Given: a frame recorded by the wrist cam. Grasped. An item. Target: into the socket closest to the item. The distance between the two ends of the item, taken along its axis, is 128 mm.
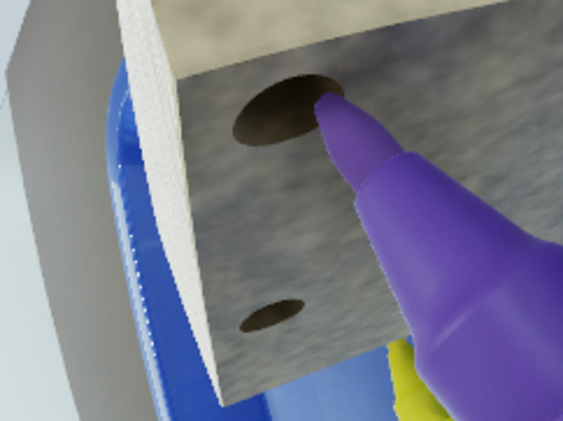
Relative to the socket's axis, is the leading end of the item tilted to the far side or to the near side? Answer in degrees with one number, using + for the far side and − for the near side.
-1
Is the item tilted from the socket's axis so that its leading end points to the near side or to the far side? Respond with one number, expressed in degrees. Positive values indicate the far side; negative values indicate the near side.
-1
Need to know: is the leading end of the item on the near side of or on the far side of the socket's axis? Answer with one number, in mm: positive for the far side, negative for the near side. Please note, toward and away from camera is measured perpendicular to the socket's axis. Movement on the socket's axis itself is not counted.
-1
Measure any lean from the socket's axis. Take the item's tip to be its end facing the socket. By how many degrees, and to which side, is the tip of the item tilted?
14° to the left
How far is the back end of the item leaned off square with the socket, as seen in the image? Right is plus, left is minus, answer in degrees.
14°
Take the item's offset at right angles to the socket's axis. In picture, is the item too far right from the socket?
Yes
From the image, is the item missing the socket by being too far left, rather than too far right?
No
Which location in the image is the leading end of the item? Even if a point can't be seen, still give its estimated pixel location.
[321, 96]
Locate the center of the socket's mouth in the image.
[288, 111]
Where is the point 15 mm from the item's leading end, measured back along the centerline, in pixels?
[449, 255]
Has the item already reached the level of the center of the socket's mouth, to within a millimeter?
Yes
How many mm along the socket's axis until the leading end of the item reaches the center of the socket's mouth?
0 mm
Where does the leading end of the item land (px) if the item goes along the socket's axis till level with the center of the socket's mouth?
[320, 94]
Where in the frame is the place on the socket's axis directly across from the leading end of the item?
[289, 114]
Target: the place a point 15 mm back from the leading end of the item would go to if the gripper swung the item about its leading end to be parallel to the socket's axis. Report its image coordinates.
[401, 282]
